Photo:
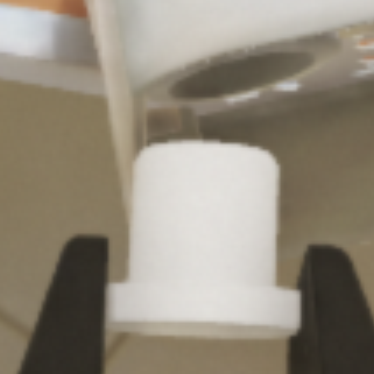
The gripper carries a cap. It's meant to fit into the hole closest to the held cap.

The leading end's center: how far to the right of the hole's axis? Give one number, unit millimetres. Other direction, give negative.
-4.7
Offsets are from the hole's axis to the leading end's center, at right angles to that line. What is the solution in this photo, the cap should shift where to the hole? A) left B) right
B
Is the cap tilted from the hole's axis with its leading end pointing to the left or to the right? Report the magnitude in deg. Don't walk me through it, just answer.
Right, 14.8 deg
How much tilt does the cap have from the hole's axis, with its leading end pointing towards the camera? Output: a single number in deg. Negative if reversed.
-1.9
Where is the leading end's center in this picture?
(206, 154)
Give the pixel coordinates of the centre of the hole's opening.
(241, 74)
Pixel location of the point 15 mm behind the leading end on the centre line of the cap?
(200, 320)
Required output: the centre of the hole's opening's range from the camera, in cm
13.3 cm
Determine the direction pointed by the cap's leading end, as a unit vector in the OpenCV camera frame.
[0.04, -0.99, 0.15]
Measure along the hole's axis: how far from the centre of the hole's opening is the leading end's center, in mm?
6.5 mm
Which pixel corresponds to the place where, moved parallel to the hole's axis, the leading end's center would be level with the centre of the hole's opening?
(191, 85)
